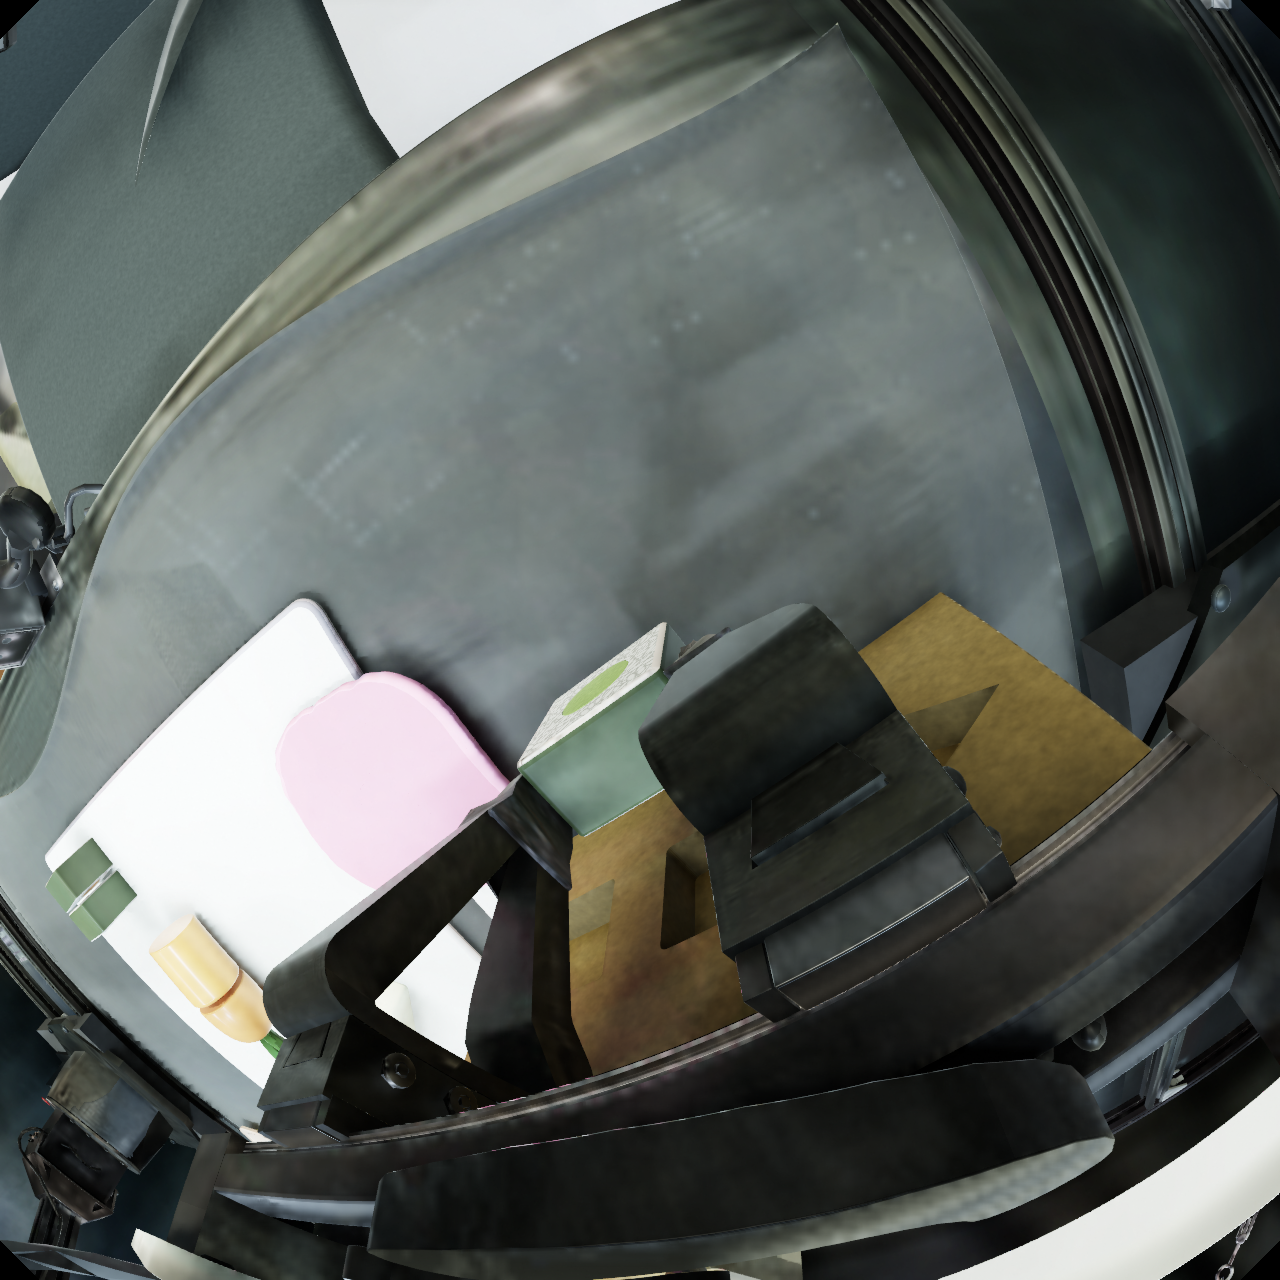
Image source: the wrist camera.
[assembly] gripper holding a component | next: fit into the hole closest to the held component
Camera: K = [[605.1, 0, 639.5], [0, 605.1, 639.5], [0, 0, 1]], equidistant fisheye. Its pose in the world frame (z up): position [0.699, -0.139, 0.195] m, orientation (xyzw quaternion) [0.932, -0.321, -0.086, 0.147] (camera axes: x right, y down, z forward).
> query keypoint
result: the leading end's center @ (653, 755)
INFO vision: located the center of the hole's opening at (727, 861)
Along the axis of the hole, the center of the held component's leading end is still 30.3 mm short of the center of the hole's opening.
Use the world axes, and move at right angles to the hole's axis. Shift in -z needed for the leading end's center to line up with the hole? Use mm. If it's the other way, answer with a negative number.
-8.7
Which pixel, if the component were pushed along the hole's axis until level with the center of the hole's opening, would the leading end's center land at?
(728, 837)
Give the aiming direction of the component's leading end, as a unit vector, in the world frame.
[-0.01, -1.00, -0.01]
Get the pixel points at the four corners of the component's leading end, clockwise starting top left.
(599, 756), (715, 678), (727, 752), (581, 841)
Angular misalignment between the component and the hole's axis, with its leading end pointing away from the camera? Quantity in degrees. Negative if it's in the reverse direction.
1
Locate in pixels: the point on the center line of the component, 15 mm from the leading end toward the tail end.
(612, 708)
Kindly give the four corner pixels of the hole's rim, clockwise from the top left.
(665, 849), (784, 777), (810, 875), (660, 952)
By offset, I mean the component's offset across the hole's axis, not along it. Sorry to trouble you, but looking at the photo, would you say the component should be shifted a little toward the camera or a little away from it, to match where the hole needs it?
toward
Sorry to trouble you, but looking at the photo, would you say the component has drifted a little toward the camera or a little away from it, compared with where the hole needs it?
away
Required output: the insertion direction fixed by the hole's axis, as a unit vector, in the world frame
[0.00, -1.00, 0.00]
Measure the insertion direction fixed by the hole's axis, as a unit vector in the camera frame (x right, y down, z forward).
[0.62, 0.75, 0.22]
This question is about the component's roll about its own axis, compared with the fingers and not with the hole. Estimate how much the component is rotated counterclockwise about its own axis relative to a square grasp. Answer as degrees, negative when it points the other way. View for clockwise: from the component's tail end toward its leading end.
-1
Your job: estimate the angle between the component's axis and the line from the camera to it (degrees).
67
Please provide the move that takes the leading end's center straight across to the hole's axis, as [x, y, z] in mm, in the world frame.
[-0.9, 0.0, 8.7]
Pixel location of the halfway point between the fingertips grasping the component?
(618, 714)
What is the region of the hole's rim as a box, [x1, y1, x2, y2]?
[660, 777, 810, 952]
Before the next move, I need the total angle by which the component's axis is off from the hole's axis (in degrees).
1
